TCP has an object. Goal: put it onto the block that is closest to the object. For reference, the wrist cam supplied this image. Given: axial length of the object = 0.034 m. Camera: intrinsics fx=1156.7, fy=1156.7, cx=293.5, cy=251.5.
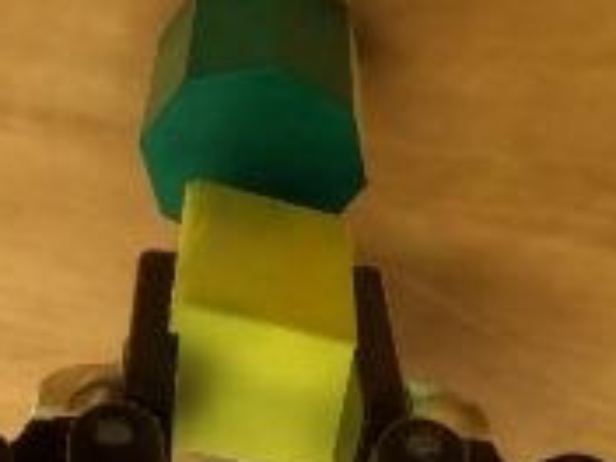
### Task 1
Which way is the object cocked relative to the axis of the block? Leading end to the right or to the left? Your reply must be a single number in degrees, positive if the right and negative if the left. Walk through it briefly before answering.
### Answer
Leading end at (261, 263)
30 mm back along its center line: (259, 380)
If it were straight, that would be at (255, 389)
The difference has a component of 3.2 px to the right
At about 6.51 px/mm, that's 3.2 / 6.51 = 0.5 mm
Its rear end leans asin(0.5 / 30) = 1° that way, so its leading end points to the left
So: -1

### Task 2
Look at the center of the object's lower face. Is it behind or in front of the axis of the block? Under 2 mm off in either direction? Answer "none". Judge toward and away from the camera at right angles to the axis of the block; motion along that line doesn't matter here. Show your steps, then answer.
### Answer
Leading end at (261, 263), block at (254, 166)
Gap along the axis ≈ 8.8 mm
Pushed straight on, it lands at (263, 232)
Its miss has a component of 65.5 px away from the viewer
Scale that way ≈ 4.54 px/mm
Offset = 65.5 / 4.54 = 14.4 mm
So: Behind

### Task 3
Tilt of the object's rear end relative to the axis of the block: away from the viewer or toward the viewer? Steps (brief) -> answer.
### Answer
If it were straight, the object would be seen about 40° from end-on
It's seen about 36° from end-on
Its rear end leans 40 - 36 = 4° toward the viewer, so its leading end points away from the viewer
So: Toward
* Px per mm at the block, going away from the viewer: 4.8
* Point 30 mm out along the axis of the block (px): (246, 280)
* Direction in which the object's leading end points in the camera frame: [-0.01, -0.59, 0.81]
